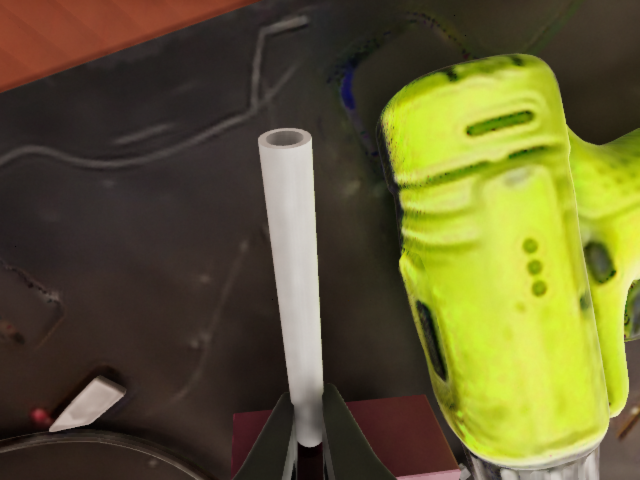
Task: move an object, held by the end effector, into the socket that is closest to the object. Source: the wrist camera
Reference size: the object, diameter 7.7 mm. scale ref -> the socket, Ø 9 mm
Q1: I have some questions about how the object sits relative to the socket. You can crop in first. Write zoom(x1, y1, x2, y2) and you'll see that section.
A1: zoom(210, 290, 400, 480)
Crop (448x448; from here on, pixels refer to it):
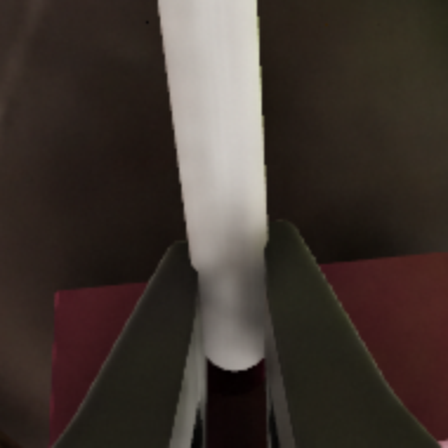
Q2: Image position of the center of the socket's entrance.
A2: [230, 359]
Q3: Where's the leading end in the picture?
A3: [236, 335]
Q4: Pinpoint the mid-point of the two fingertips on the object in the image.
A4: [233, 277]
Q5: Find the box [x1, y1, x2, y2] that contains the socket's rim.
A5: [190, 324, 271, 396]
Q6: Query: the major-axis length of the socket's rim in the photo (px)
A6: 81 px
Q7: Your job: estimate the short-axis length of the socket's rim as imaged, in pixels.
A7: 71 px
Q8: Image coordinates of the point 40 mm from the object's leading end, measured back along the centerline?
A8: [214, 80]
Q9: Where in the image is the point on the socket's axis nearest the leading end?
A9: [231, 322]
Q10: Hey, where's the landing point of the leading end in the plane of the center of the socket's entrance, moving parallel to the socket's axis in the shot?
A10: [235, 372]
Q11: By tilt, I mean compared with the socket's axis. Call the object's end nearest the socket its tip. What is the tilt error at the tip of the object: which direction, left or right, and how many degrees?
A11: Right, 3°
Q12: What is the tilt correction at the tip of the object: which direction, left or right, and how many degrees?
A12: Left, 3°
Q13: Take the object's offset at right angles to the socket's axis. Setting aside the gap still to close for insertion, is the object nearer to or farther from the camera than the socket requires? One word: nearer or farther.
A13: nearer
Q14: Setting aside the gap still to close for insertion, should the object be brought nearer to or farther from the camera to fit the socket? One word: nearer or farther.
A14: farther
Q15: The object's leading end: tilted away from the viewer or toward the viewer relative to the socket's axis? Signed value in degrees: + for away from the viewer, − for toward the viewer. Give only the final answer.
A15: 9
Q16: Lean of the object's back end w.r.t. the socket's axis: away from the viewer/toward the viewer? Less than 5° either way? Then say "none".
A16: Toward
